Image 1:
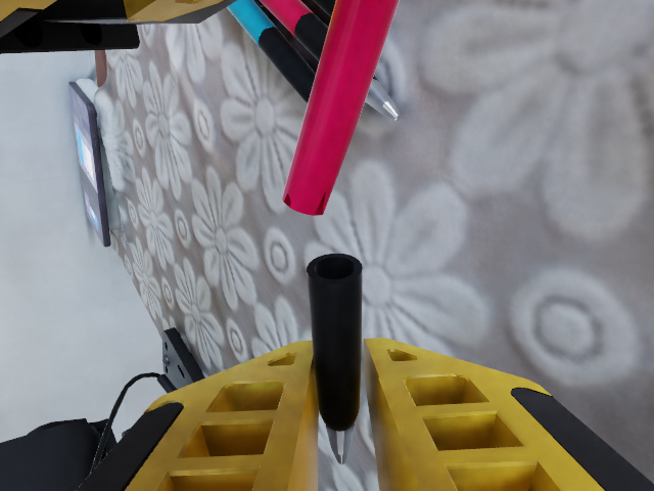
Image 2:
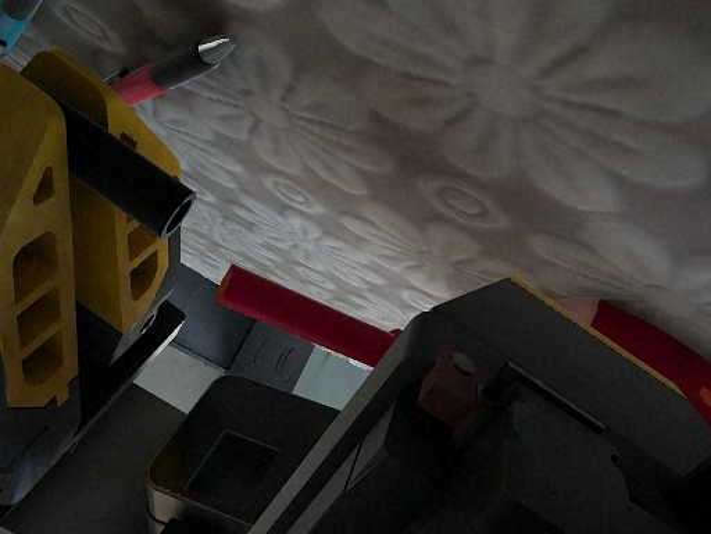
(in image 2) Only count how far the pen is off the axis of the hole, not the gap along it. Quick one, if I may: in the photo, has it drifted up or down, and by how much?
Down, 5.1 mm

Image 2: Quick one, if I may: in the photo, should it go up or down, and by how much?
Up, 5.1 mm

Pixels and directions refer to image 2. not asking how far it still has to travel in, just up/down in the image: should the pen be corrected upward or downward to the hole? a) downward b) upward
b

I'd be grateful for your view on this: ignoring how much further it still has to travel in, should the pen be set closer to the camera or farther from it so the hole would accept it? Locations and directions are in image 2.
farther

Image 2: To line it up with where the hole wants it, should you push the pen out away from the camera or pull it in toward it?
Push out

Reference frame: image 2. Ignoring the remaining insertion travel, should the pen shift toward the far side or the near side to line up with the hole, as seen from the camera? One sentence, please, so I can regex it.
It should shift toward the far side.

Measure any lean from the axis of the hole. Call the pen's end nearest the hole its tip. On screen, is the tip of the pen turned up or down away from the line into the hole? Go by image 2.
down

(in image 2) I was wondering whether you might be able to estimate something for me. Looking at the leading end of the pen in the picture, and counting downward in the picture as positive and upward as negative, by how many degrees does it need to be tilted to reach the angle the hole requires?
-12°

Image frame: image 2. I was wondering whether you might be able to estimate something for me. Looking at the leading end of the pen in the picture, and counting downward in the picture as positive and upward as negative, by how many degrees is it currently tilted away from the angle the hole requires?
+12°

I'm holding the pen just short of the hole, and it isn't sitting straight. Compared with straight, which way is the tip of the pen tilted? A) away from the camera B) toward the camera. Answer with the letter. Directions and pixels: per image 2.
B

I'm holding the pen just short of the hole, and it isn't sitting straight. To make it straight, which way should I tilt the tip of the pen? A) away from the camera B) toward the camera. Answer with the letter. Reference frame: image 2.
A
